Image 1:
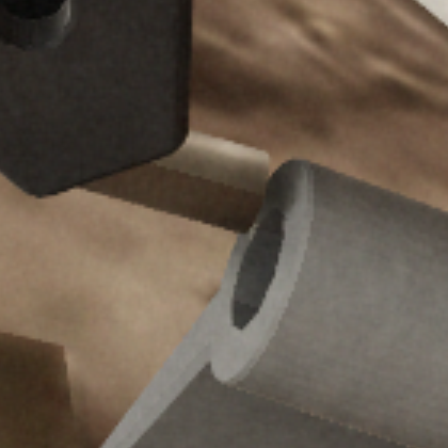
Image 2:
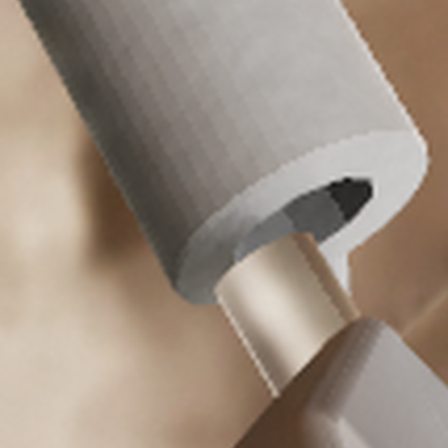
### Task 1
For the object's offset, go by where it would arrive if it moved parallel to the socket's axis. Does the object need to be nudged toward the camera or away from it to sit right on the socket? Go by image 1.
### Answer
Away from it
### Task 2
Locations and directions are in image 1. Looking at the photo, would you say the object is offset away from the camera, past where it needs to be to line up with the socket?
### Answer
No
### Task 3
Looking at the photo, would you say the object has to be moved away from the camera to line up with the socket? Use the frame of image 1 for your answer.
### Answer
Yes
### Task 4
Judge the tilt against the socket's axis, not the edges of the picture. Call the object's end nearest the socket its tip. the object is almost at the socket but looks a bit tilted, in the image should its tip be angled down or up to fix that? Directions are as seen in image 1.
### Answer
its tip should be angled down.
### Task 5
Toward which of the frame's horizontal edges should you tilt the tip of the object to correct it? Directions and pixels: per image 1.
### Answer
Toward the bottom edge
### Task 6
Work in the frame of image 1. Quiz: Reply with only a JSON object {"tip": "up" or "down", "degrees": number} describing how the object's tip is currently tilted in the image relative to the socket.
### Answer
{"tip": "up", "degrees": 4}
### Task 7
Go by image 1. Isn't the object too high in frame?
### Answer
Yes
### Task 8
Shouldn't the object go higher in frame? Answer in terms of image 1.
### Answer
No
